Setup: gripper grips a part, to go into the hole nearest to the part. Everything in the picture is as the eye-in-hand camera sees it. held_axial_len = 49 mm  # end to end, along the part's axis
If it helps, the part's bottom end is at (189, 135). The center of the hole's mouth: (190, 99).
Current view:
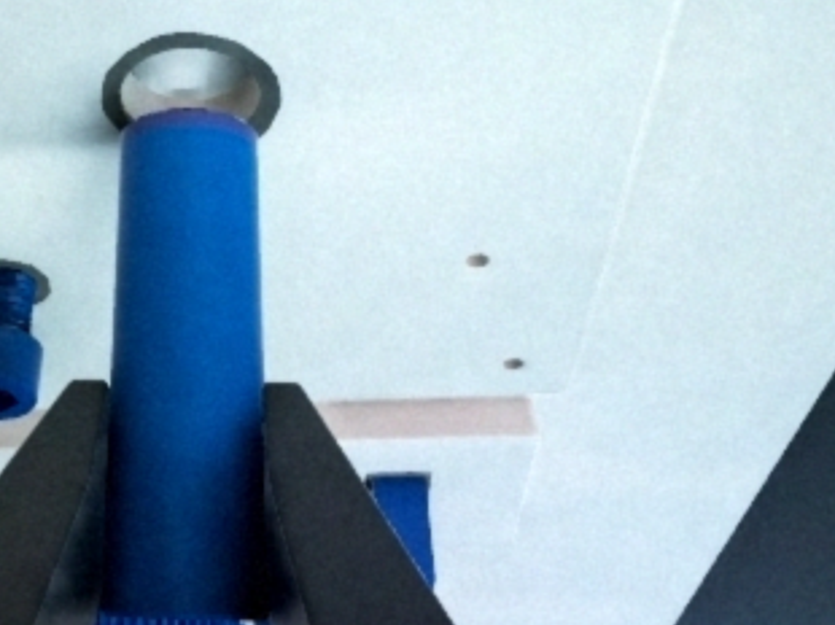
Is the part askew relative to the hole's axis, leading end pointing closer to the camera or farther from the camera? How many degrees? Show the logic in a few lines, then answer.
If it were straight, the part would be seen about 48° from end-on
It's seen about 66° from end-on
Its tail end leans 66 - 48 = 18° farther from the camera, so its leading end points closer to the camera
Answer: Closer, 18°

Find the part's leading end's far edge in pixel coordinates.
(188, 160)

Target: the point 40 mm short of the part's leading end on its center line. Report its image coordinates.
(185, 508)

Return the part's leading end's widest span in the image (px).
136 px

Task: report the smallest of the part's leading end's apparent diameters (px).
55 px

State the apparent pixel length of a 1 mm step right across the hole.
8.2

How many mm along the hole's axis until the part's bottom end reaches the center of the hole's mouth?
6.0 mm

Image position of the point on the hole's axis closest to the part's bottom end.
(189, 136)

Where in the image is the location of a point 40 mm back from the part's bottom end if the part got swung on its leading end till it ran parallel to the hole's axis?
(183, 473)

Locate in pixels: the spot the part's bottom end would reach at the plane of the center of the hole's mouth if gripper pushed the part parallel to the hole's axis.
(189, 97)

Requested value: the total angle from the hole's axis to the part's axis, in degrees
18°
